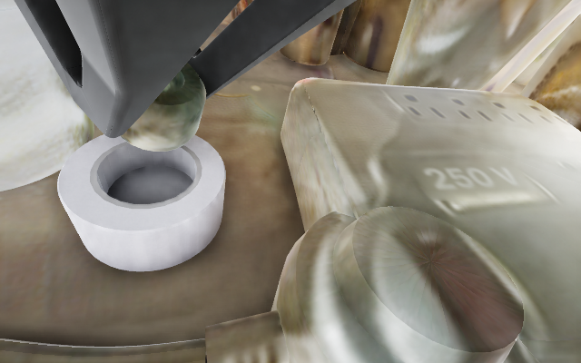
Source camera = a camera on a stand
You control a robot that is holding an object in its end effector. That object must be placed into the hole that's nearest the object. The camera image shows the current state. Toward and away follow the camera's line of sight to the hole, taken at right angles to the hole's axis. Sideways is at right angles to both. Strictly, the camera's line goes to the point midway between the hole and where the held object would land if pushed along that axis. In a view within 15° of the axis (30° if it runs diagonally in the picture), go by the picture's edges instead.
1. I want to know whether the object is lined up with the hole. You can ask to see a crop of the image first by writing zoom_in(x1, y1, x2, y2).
zoom_in(50, 90, 230, 270)
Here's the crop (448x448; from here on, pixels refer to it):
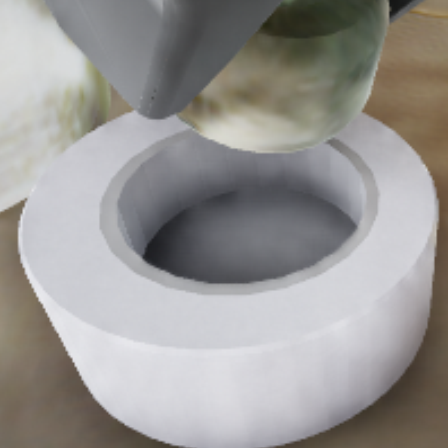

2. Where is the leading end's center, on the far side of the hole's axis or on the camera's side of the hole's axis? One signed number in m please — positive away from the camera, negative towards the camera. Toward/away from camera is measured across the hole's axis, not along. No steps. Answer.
+0.0131

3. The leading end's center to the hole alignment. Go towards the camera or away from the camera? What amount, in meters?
0.0131 m towards

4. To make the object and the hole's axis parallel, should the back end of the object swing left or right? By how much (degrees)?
8° left

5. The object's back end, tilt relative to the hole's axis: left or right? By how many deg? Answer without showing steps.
8° right

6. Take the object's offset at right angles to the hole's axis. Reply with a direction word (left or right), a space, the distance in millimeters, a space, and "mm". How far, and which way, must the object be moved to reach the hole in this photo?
left 3.3 mm

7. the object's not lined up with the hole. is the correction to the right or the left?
to the left

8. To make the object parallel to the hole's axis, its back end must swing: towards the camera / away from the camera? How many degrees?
14° away

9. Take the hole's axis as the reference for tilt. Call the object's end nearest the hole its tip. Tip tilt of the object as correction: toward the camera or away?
As correction, the tip should be tilted 14° toward the camera.
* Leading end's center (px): [262, 78]
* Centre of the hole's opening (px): [248, 197]
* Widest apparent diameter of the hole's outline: 251 px
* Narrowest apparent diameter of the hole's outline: 156 px
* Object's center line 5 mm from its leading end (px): [265, 48]
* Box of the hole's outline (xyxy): [116, 126, 366, 283]
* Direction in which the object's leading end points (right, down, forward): [-0.43, 0.51, 0.75]
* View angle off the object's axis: 42°
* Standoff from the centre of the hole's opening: 0.0067 m
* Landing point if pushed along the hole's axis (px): [268, 122]
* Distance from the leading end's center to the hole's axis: 0.0135 m
